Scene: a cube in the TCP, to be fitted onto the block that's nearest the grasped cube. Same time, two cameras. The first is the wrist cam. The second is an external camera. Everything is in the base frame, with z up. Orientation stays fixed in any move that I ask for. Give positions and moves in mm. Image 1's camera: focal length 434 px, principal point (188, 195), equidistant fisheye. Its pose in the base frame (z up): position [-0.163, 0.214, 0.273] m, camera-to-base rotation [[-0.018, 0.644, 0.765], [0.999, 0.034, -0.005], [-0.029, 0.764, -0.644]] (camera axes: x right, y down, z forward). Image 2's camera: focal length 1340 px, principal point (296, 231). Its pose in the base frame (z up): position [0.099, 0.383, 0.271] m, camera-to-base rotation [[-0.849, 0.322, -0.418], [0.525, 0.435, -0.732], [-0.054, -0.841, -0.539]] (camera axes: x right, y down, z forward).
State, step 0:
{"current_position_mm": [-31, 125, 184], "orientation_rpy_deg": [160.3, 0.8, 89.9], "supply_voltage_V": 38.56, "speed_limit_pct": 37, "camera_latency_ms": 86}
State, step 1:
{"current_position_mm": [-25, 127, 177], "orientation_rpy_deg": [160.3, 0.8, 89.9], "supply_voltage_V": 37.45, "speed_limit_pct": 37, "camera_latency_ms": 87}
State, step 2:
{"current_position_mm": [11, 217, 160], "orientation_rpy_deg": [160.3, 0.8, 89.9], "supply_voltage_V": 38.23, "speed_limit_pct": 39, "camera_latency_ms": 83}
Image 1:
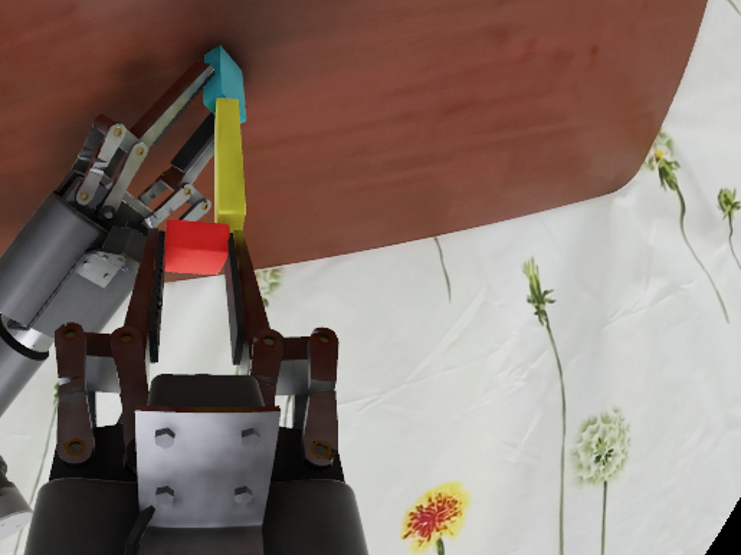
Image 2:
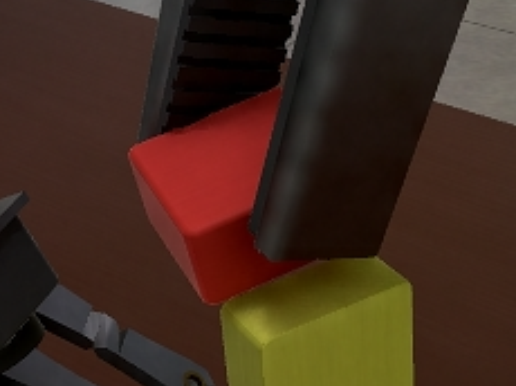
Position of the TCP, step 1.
[-25, 127, 177]
